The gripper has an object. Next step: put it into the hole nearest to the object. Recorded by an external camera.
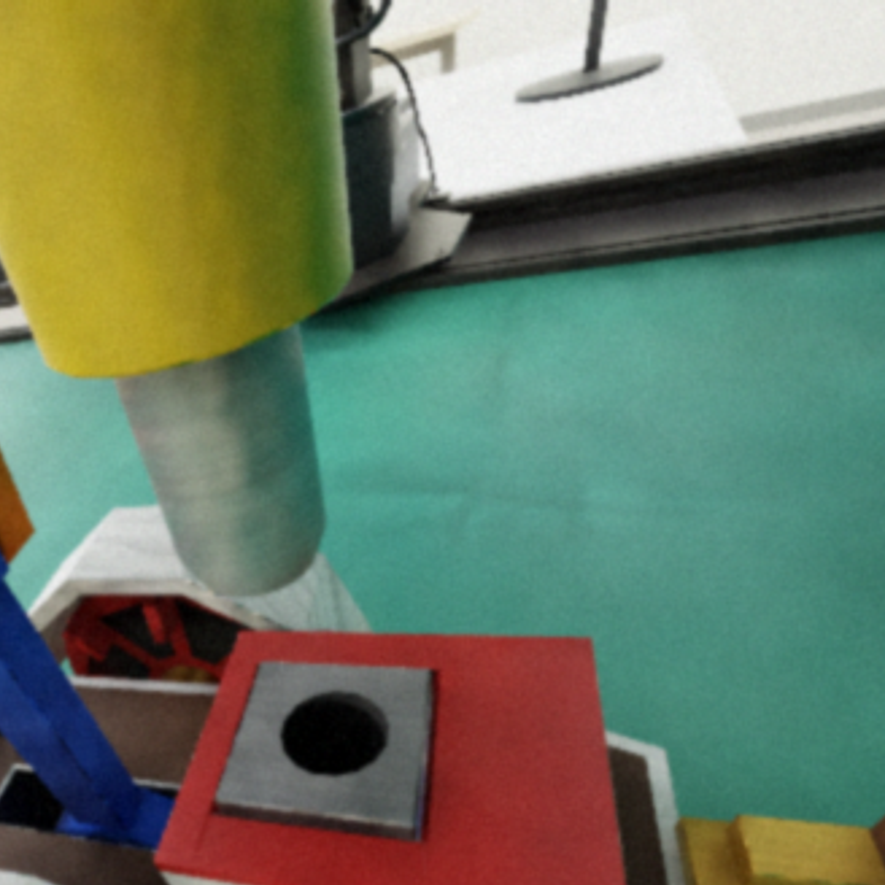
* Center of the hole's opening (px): (333, 731)
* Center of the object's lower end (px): (256, 558)
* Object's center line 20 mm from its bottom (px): (198, 326)
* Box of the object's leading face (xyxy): [192, 520, 323, 602]
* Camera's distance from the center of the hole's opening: 8.4 cm
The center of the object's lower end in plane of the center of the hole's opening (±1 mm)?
No
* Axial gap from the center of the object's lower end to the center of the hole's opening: 33 mm
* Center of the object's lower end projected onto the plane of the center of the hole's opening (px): (306, 759)
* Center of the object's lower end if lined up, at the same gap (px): (297, 526)
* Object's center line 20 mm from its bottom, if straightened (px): (199, 327)
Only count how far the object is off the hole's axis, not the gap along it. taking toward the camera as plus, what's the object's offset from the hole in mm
+4 mm
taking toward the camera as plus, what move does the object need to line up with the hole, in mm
-4 mm
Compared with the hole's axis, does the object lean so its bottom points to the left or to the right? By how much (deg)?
0 degrees
